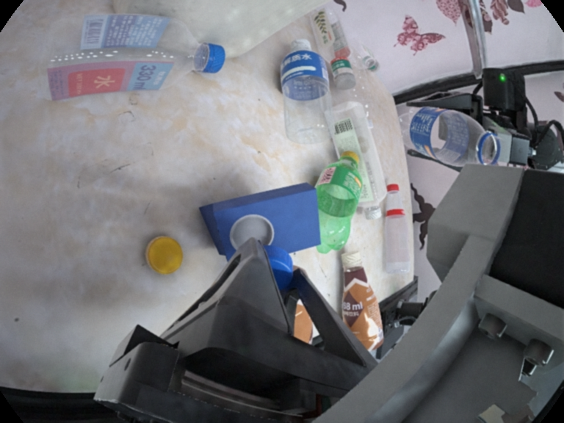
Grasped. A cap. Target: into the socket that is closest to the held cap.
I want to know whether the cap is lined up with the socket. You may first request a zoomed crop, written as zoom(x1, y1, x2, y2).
zoom(210, 180, 320, 290)
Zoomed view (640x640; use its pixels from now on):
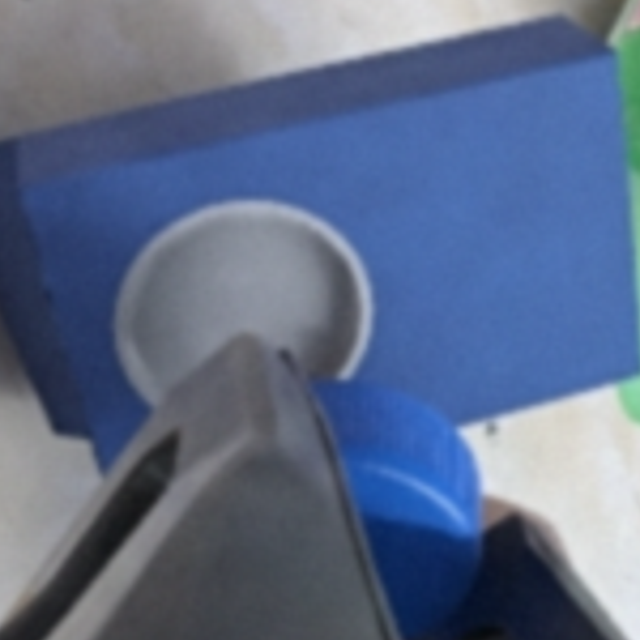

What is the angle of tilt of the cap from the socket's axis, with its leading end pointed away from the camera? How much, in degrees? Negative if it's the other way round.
-3

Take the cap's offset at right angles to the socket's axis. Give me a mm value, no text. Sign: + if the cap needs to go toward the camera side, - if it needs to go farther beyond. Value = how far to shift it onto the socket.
4.2

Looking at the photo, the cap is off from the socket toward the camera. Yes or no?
No

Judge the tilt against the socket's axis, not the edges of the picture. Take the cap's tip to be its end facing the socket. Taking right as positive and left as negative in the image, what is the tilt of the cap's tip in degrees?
17°

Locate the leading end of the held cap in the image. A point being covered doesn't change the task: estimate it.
(340, 490)

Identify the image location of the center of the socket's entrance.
(244, 323)

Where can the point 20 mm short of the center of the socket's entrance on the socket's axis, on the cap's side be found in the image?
(270, 400)

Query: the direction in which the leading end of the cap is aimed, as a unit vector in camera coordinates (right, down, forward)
[0.01, -0.47, 0.88]

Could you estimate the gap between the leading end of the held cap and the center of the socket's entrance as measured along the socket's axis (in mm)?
35.4 mm

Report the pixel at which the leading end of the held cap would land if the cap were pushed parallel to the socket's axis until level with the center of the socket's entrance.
(281, 340)
